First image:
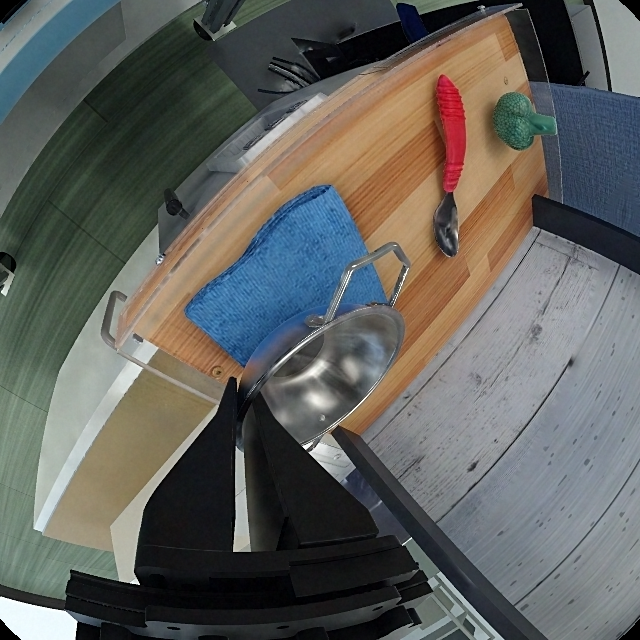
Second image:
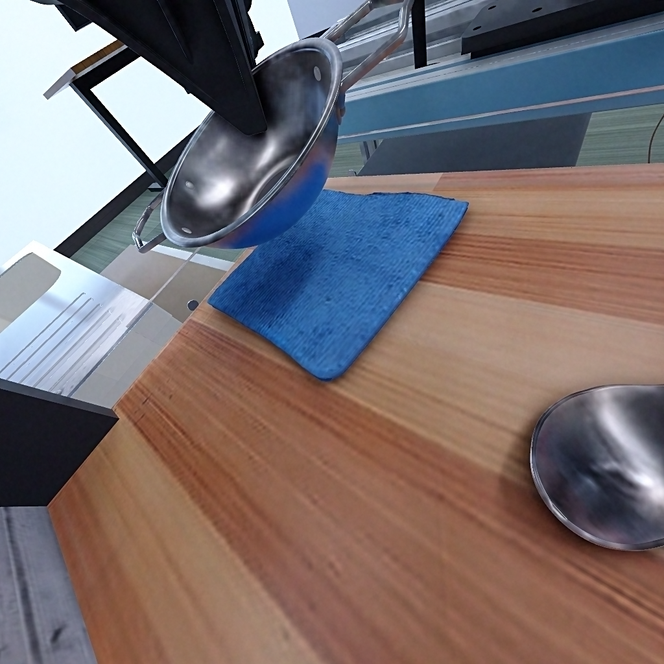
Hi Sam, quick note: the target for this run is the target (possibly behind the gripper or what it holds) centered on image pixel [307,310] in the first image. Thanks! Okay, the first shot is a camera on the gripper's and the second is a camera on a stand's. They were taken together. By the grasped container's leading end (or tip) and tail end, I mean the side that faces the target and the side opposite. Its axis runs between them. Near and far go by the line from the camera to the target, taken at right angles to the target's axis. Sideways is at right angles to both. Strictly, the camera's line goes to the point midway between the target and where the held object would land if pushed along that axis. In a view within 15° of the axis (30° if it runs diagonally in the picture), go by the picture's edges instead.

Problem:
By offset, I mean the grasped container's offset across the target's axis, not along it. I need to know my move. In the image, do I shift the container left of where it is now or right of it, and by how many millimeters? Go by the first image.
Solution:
Right of it, 20 mm

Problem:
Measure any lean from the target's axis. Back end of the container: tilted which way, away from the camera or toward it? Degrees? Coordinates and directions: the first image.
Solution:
Away from the camera, 14°

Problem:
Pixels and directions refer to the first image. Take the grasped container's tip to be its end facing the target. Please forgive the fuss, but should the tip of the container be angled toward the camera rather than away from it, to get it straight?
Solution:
No
